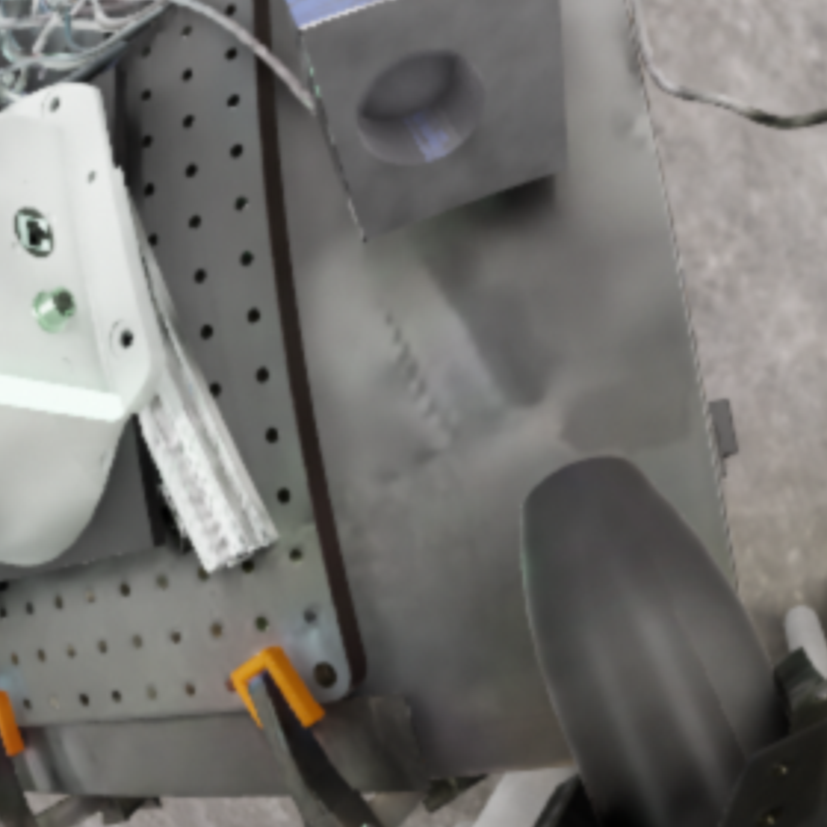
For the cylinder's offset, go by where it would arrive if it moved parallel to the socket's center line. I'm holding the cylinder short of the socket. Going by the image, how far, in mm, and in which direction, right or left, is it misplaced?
13 mm, left
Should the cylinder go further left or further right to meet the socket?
right
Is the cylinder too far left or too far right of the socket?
left
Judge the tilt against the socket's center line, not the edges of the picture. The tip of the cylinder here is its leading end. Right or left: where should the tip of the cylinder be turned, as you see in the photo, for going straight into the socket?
left
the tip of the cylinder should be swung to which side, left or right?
left
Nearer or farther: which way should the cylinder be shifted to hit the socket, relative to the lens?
Farther
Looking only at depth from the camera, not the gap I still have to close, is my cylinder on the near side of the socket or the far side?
It's on the near side.
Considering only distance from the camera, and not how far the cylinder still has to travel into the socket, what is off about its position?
It is too close to the camera
